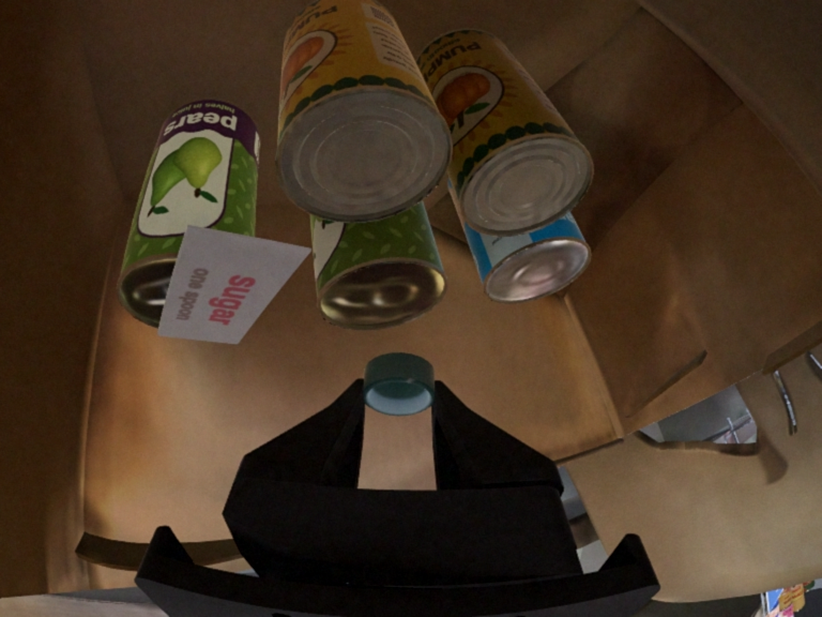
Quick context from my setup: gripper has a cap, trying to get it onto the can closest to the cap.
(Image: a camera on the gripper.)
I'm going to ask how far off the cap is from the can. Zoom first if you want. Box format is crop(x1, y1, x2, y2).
crop(260, 240, 470, 450)
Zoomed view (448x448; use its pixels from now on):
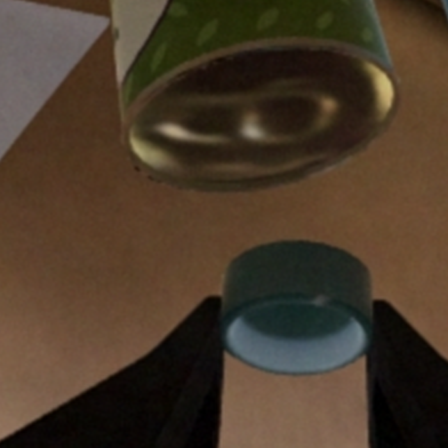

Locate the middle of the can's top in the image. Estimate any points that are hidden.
(262, 121)

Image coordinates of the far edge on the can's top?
(274, 178)

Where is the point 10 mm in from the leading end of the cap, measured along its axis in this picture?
(296, 332)

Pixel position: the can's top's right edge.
(393, 95)

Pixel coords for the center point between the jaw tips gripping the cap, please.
(296, 326)

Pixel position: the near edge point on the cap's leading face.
(292, 239)

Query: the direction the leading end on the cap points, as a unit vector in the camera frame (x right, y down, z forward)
[0.00, -0.72, 0.69]

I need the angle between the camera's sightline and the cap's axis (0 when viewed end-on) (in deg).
55°

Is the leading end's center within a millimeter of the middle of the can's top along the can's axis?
No

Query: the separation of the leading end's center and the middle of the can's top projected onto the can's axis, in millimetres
35.3 mm

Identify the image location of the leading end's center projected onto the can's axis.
(295, 285)

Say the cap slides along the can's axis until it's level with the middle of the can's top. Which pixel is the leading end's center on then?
(264, 122)

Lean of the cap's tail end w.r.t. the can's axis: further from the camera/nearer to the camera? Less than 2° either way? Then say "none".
Nearer

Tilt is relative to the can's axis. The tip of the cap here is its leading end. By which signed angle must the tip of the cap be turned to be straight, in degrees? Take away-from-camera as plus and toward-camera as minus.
-17°

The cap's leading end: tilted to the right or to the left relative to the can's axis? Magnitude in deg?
Right, 11°
